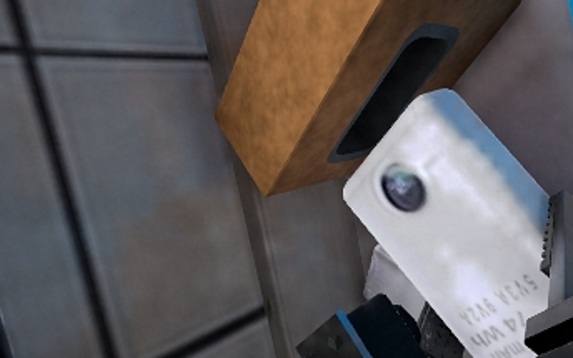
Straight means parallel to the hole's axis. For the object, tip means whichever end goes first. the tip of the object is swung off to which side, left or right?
left
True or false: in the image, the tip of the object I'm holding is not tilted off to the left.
False
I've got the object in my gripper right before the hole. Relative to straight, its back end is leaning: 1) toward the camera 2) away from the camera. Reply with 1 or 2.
2
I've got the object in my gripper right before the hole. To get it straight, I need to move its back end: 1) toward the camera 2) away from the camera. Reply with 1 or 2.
1
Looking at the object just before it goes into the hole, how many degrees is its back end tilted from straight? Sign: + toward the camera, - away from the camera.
-8°
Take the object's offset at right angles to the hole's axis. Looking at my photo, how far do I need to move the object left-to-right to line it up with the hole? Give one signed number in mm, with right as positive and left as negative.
+11 mm
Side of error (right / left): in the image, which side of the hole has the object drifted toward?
Left
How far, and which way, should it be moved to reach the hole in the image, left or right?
11 mm right
